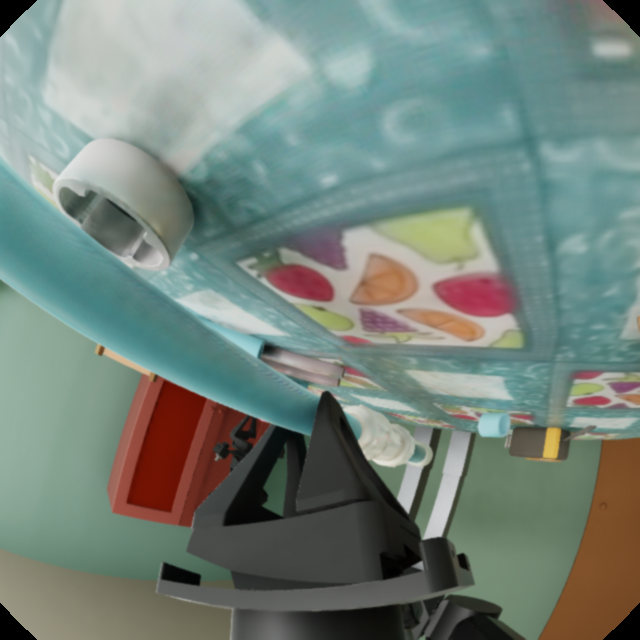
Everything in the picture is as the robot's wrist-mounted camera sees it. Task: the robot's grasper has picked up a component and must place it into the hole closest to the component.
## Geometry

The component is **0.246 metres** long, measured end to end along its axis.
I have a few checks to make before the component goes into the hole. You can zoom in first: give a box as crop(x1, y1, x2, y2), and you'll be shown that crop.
crop(260, 370, 410, 520)
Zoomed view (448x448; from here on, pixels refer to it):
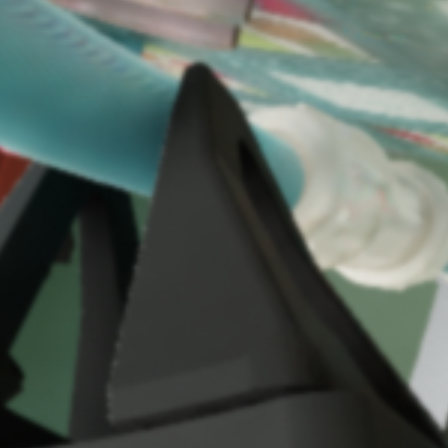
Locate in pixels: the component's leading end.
[262, 181]
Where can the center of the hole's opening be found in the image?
[268, 174]
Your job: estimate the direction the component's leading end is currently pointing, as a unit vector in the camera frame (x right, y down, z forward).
[0.45, 0.48, 0.75]
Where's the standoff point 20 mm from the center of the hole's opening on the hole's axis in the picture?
[225, 154]
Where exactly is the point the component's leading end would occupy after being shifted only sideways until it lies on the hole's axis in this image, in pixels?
[251, 166]
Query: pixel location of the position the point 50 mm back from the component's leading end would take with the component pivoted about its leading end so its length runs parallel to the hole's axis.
[128, 122]
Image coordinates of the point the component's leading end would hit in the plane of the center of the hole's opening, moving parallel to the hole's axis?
[279, 189]
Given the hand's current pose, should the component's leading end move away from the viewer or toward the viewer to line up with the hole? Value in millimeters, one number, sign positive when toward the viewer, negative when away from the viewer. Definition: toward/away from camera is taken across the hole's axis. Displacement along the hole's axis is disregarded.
-4.2
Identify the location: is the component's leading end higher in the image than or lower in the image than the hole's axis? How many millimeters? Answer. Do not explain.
lower, 2.3 mm
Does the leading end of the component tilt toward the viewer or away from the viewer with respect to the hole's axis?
away
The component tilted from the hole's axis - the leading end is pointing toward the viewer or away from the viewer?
away
